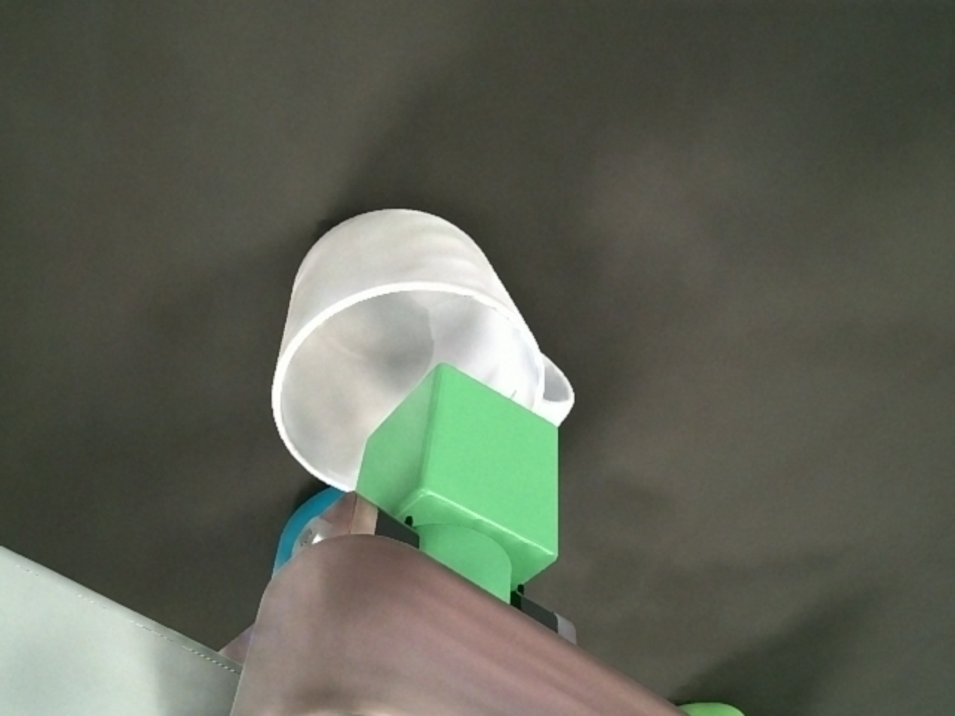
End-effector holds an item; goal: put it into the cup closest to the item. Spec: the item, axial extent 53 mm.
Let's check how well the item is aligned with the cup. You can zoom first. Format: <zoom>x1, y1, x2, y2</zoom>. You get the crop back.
<zoom>180, 176, 720, 716</zoom>
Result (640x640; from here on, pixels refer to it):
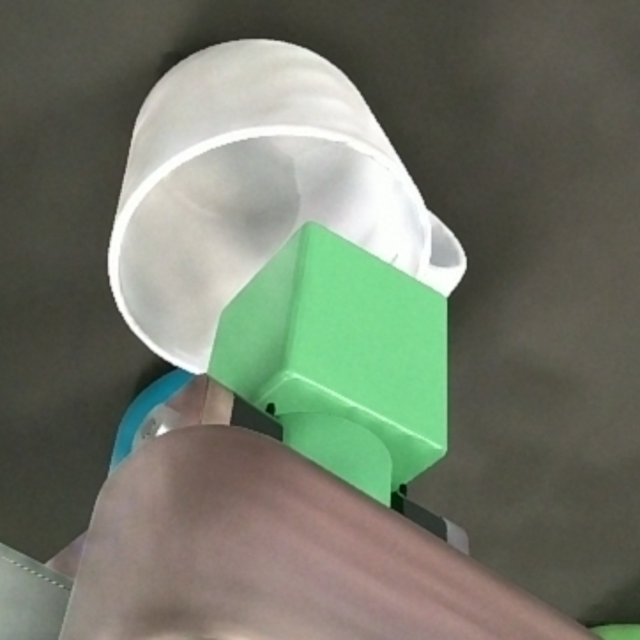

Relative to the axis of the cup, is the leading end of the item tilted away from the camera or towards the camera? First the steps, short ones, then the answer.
If it were straight, the item would be seen about 40° from end-on
It's seen about 46° from end-on
Its tail end leans 46 - 40 = 6° away from the camera, so its leading end points towards the camera
So: towards

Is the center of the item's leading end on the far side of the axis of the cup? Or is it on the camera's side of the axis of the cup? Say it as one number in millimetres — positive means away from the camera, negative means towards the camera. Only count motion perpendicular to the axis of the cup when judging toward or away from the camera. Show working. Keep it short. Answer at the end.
Leading end at (332,303), cup at (274,265)
Gap along the axis ≈ 13.6 mm
Pushed straight in, it lands at (321,260)
Its miss has a component of 5.1 px away from the camera
Scale that way ≈ 4.03 px/mm
Offset = 5.1 / 4.03 = 1.3 mm
So: 1.3

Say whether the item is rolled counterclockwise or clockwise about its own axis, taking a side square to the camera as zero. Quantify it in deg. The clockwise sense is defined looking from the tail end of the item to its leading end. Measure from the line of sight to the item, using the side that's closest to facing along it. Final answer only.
clockwise, 30 degrees
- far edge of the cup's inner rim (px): (298,373)
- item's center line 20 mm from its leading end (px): (322,387)
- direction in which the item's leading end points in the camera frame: [0.07, -0.66, 0.75]
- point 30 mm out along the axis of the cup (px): (292,369)
